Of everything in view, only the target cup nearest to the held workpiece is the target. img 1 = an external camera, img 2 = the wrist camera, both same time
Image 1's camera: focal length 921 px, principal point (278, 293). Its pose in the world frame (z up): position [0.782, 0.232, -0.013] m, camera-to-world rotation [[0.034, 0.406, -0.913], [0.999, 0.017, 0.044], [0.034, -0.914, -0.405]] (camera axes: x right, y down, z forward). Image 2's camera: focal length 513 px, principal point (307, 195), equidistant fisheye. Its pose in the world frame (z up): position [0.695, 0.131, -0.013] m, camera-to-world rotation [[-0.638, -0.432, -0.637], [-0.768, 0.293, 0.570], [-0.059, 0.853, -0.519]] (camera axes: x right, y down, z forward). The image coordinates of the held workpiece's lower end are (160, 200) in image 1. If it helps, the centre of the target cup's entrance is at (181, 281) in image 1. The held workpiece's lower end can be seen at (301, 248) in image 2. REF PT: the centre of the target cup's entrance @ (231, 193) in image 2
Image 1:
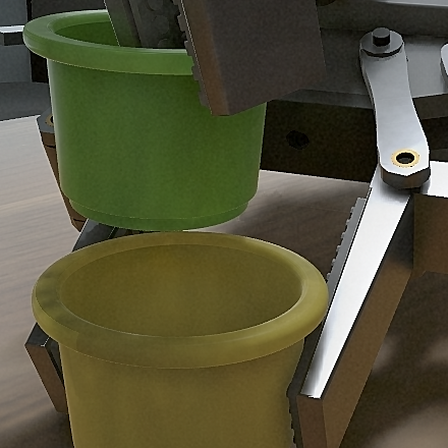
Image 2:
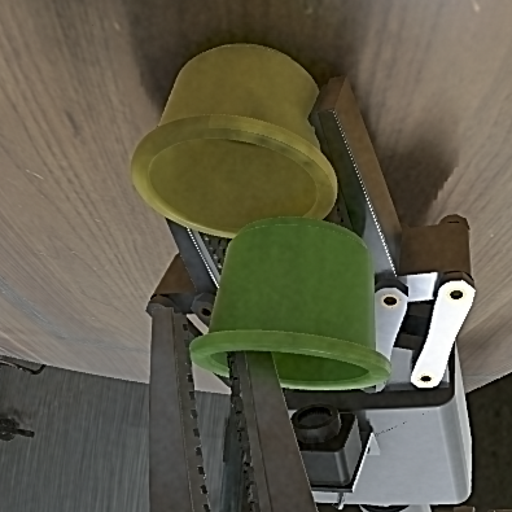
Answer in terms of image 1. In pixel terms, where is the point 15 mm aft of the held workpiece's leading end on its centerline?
(160, 128)

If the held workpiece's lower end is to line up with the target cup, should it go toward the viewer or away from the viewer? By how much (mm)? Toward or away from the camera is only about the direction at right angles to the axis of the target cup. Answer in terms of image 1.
toward, 23 mm

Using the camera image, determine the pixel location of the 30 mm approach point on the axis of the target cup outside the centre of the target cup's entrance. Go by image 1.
(180, 122)

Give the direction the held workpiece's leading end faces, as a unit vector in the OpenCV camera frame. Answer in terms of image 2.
[0.09, -0.85, 0.52]

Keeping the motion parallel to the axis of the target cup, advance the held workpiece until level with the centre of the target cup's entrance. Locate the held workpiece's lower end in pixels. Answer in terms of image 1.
(160, 238)

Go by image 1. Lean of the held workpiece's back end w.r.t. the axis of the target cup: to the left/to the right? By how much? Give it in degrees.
right, 1°

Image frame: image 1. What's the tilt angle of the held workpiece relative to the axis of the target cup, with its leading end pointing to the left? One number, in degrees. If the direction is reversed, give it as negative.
1

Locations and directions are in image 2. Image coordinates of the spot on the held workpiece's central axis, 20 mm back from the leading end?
(294, 318)

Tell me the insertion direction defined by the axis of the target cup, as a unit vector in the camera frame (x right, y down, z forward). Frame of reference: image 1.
[-0.03, 0.91, 0.40]

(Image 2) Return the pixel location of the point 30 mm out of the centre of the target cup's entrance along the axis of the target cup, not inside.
(215, 301)

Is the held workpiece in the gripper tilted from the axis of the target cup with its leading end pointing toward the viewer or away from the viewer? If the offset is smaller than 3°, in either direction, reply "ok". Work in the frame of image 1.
ok

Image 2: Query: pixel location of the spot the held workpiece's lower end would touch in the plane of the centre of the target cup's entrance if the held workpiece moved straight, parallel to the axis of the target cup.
(303, 221)

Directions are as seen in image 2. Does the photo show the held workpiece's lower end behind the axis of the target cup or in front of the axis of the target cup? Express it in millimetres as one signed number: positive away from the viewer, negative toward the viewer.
11

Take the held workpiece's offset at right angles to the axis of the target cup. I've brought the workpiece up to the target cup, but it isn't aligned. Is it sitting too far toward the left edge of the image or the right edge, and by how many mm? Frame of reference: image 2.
The right edge, 20 mm

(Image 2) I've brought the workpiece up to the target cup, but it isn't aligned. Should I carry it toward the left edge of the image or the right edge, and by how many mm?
The left edge, 20 mm
